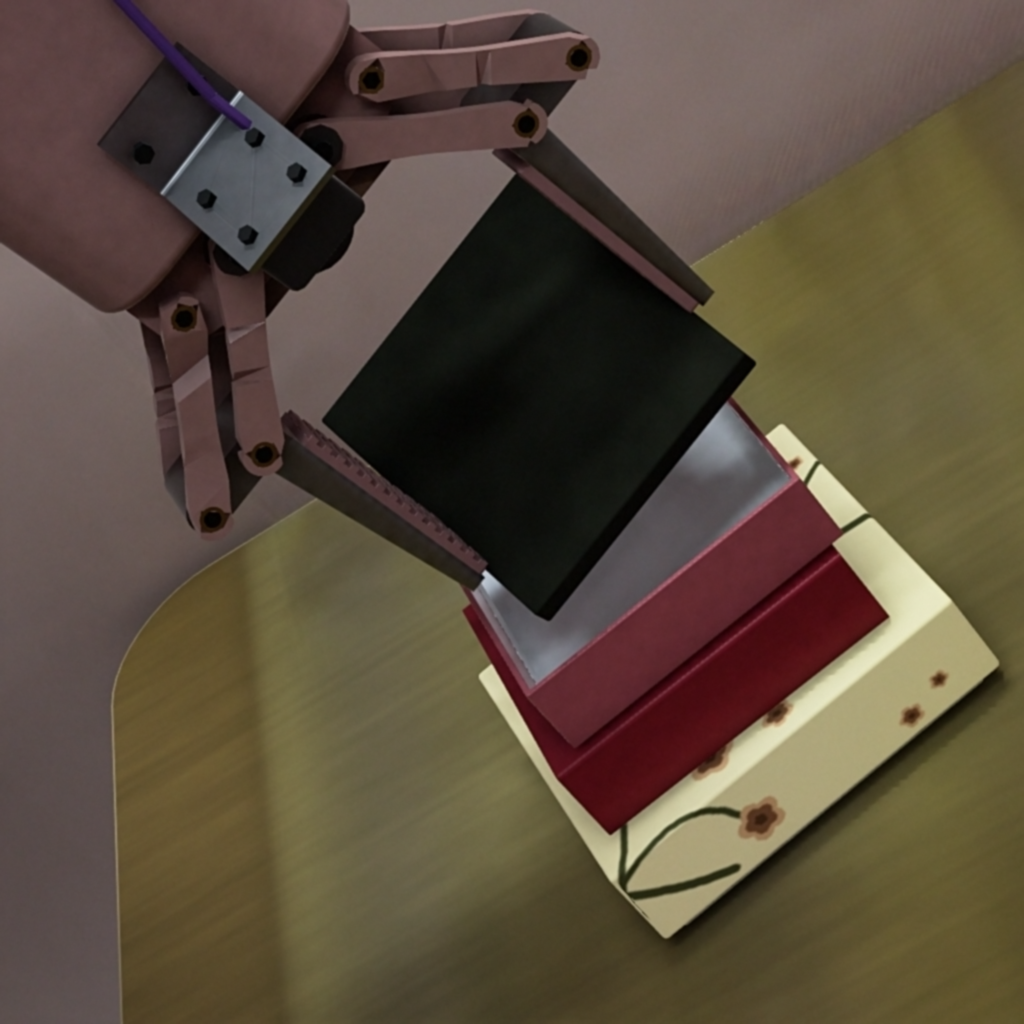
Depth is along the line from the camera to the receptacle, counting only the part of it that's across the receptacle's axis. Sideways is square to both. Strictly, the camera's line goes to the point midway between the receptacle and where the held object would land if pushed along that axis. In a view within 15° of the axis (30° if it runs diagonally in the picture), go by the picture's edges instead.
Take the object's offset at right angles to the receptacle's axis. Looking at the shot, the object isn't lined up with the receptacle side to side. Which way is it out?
Right
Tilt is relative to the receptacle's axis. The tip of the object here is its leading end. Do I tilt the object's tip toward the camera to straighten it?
Yes.
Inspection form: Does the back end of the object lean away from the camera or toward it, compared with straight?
The back end leans 28° toward the camera.
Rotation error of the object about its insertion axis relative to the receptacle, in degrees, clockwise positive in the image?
-9
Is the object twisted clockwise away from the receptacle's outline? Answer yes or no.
No
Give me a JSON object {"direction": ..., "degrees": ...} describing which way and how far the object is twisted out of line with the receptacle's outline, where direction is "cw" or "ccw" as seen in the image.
{"direction": "ccw", "degrees": 9}
